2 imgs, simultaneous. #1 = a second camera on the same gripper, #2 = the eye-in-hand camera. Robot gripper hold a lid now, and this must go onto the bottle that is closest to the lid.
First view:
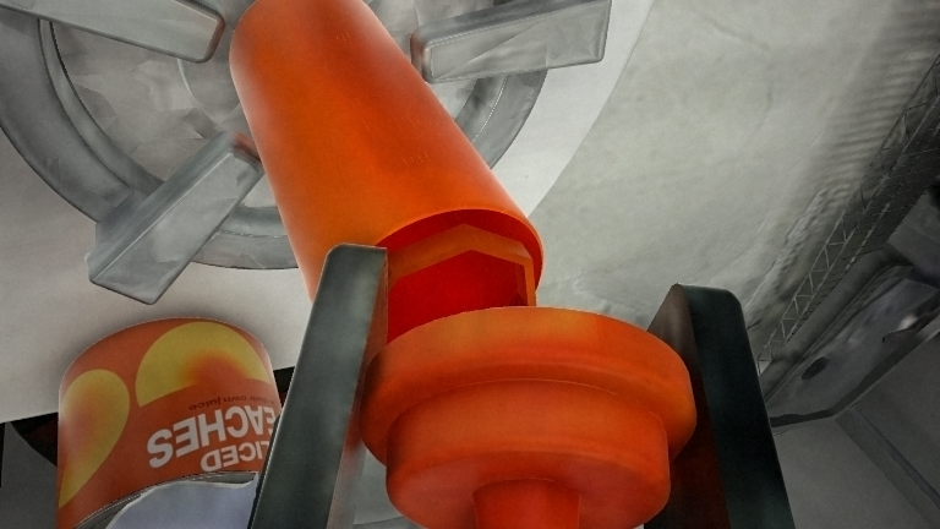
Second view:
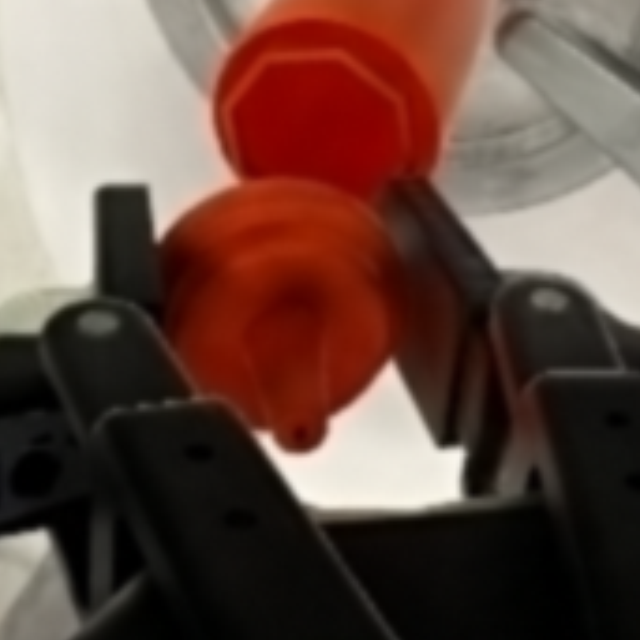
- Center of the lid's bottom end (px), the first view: (523, 395)
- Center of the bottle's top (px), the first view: (449, 319)
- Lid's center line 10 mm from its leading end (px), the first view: (523, 484)
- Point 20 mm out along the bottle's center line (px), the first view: (507, 433)
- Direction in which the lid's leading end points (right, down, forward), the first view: [0.05, -0.78, 0.62]
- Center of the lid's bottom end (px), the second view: (271, 296)
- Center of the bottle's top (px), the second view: (316, 139)
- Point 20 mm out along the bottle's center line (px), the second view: (278, 211)
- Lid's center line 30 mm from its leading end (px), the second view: (310, 424)
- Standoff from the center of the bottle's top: 22.5 mm
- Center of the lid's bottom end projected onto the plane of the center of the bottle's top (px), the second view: (315, 210)
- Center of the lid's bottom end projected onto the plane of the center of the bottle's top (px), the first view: (450, 261)
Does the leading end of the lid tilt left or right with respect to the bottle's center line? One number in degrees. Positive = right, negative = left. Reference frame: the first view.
26
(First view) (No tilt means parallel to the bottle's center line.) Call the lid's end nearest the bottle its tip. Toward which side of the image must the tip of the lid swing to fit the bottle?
Left
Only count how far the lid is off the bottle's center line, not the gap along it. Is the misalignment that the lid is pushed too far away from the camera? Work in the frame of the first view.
No
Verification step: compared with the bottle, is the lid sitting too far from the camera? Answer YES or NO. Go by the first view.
NO
